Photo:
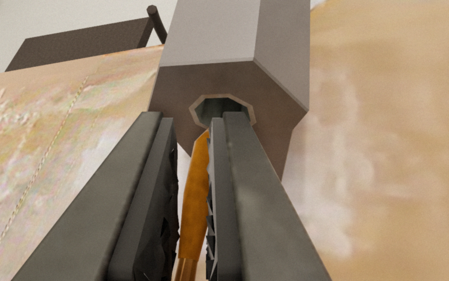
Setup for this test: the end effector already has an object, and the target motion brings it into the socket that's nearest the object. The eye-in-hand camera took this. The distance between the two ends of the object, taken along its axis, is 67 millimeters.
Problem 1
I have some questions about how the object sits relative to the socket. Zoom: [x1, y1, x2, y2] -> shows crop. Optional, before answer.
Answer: [60, 71, 270, 281]
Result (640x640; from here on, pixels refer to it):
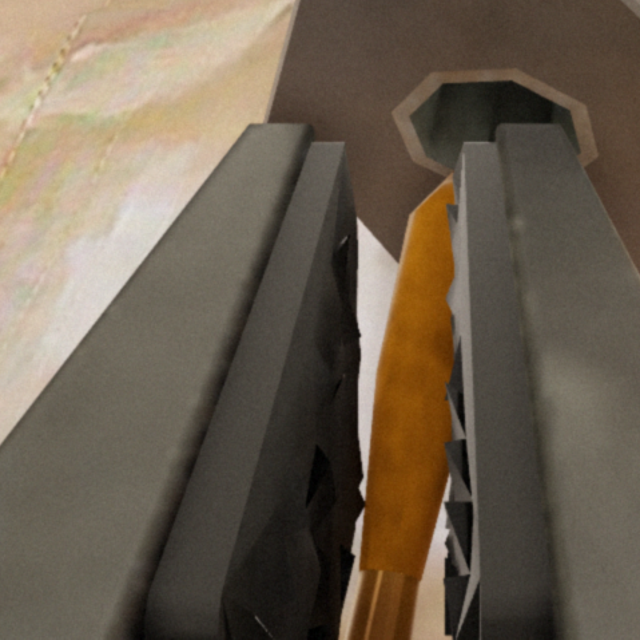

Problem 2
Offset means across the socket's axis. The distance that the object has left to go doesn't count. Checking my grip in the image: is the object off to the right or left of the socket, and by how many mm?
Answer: Left, 2 mm

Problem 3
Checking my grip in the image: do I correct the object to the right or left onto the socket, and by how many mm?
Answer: Right, 2 mm

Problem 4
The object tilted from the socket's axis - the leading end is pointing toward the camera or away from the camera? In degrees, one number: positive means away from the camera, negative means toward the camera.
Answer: -7

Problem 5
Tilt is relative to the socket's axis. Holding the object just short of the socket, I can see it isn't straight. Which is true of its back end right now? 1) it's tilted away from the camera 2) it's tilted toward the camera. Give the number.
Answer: 1

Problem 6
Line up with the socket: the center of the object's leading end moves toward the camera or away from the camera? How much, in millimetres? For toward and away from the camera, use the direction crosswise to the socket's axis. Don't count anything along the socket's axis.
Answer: Toward, 4 mm
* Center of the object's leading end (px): [462, 162]
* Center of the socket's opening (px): [495, 134]
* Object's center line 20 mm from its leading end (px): [416, 423]
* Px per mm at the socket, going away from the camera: 8.4
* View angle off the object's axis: 62°
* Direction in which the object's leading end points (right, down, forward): [0.14, -0.89, 0.44]
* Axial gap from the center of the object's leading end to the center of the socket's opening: 0 mm
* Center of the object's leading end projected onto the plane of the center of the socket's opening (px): [462, 158]
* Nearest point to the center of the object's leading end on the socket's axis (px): [494, 139]
